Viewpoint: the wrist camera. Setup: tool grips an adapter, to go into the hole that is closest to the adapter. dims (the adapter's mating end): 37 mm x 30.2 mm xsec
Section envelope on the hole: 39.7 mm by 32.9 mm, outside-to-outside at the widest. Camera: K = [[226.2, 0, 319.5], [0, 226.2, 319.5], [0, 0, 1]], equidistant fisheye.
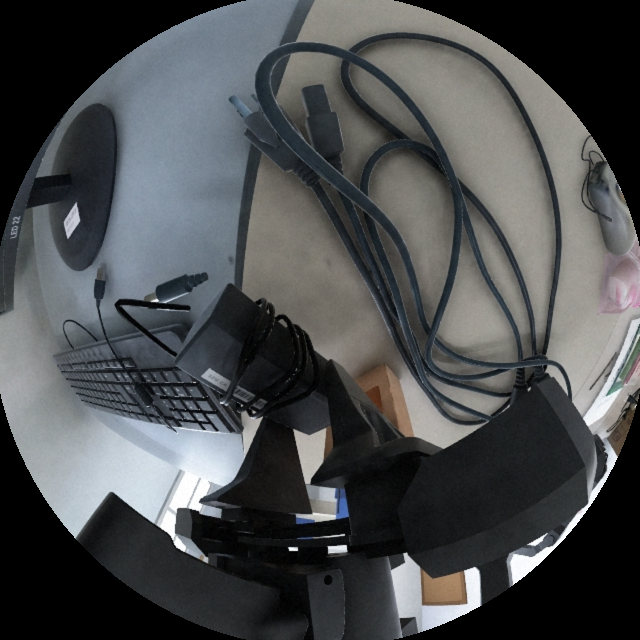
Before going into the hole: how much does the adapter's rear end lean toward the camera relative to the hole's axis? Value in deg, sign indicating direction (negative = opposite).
12

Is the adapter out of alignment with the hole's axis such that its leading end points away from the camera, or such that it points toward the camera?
away

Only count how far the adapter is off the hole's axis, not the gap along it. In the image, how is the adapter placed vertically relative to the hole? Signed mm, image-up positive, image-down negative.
-8.1 mm

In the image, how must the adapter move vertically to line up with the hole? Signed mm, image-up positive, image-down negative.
+8.1 mm

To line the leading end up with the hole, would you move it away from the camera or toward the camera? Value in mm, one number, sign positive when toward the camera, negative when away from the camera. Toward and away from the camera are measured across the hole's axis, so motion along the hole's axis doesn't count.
-1.4

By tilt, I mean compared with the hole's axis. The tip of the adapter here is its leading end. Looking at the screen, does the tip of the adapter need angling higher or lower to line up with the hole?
Lower

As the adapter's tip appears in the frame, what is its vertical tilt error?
Tip tilted up

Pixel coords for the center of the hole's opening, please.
(357, 413)

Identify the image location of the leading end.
(329, 406)

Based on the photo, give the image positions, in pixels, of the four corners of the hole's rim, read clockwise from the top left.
(335, 407), (378, 384), (384, 420), (333, 442)

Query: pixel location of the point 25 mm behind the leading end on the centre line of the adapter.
(301, 390)

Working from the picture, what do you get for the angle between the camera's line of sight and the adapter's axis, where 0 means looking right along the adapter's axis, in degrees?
46 degrees

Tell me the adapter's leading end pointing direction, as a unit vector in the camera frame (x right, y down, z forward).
[0.65, 0.58, 0.49]

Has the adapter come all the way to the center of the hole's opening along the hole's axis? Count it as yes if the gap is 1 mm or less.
no

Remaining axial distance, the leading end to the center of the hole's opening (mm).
22.7 mm

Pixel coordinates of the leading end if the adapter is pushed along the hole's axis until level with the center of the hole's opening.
(350, 423)

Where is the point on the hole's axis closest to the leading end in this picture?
(336, 395)
